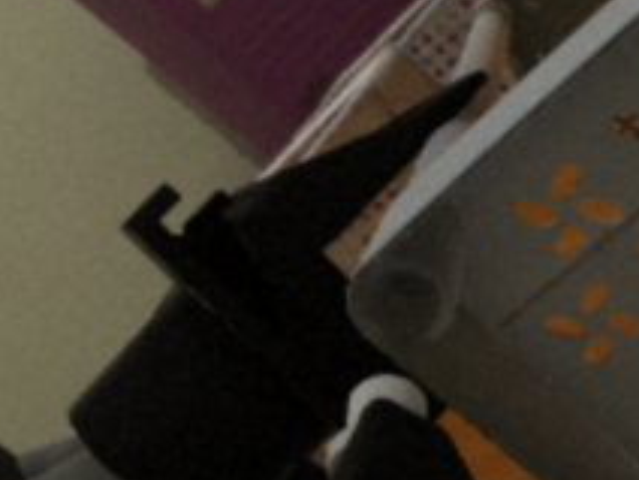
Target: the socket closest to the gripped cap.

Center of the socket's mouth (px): (403, 304)
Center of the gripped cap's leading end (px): (387, 399)
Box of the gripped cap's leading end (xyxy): [349, 372, 426, 423]
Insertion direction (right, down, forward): [0.11, -0.58, 0.81]
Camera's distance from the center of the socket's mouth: 15.7 cm
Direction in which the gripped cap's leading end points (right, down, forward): [-0.01, -0.74, 0.67]
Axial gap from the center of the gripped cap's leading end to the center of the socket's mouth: 16.4 mm
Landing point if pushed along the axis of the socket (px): (401, 347)

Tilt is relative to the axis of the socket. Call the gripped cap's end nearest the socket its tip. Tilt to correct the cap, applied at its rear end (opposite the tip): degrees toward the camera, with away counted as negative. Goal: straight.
10°

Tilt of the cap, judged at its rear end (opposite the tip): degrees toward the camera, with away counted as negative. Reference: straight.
-10°

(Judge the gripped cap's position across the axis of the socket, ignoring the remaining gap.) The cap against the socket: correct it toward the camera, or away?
toward the camera

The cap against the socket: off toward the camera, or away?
away

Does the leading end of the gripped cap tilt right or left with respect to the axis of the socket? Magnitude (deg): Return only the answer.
Left, 10°

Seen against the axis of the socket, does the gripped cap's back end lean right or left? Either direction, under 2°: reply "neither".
Right
